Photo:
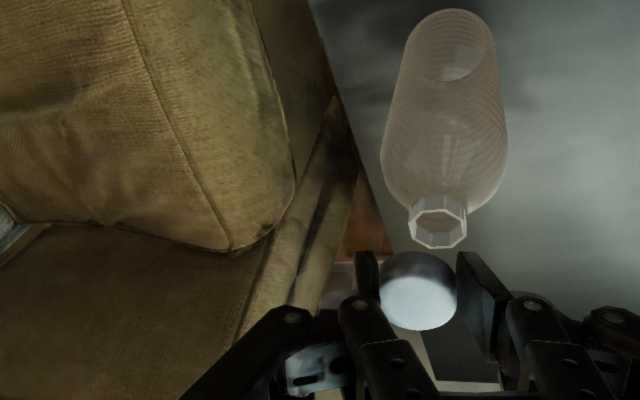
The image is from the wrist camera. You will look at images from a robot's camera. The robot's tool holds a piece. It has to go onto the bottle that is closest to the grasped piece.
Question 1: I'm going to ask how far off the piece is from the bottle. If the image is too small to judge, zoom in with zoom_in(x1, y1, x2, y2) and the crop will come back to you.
zoom_in(320, 200, 490, 370)
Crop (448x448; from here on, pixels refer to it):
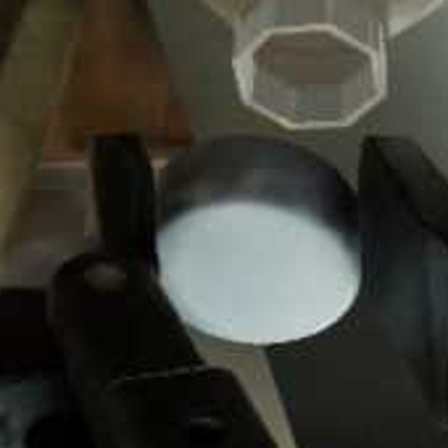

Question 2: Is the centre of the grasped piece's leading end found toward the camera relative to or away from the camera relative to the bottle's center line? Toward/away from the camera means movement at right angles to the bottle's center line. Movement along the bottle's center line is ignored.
away

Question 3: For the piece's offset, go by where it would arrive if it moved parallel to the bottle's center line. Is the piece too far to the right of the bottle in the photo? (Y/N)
N

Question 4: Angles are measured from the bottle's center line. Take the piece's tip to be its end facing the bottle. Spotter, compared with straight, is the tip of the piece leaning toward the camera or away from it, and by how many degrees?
Away from the camera, 6.5°

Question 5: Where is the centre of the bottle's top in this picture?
[308, 79]

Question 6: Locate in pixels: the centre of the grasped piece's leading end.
[252, 210]

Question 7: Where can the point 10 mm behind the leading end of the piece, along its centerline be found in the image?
[248, 260]

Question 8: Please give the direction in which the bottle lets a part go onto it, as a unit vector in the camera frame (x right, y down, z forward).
[0.23, -0.64, 0.73]

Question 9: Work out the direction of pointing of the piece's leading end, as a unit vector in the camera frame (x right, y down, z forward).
[0.23, -0.55, 0.80]

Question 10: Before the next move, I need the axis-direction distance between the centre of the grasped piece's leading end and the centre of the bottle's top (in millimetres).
27 mm

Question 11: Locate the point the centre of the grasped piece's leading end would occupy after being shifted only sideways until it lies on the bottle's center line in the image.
[302, 207]

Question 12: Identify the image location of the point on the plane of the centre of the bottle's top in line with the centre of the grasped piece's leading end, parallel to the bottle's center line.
[263, 84]
